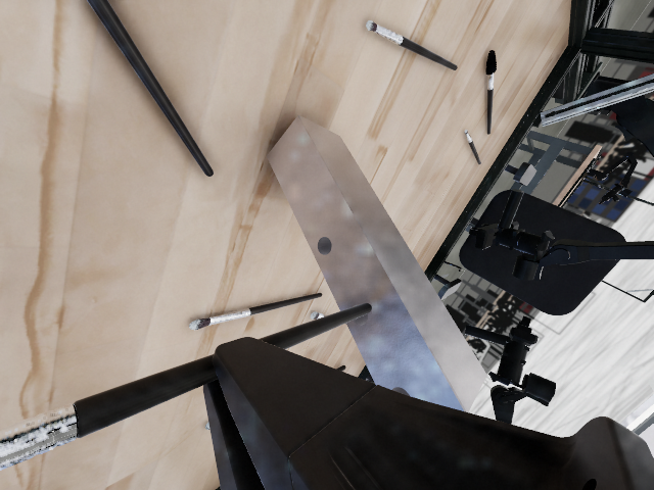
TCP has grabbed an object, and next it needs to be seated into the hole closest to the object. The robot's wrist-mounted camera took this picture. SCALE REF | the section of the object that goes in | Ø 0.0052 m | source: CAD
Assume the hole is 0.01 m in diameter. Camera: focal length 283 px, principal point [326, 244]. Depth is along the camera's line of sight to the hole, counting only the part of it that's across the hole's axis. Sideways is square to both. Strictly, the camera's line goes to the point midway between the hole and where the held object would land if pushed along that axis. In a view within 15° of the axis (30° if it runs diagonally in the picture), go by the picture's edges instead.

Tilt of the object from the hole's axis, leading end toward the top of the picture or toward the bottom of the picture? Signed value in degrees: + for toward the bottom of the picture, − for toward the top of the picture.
-1
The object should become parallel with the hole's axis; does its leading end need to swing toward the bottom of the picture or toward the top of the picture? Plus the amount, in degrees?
Down, 1 degree
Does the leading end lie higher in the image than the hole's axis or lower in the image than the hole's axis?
Higher
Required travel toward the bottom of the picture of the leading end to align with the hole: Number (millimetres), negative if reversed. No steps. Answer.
2
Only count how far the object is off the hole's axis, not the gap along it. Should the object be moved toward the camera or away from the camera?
away from the camera
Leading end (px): [369, 307]
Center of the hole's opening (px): [358, 314]
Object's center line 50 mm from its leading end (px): [293, 336]
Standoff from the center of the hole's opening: 3 mm
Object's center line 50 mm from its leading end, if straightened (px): [293, 333]
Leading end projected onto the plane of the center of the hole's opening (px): [372, 305]
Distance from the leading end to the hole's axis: 9 mm
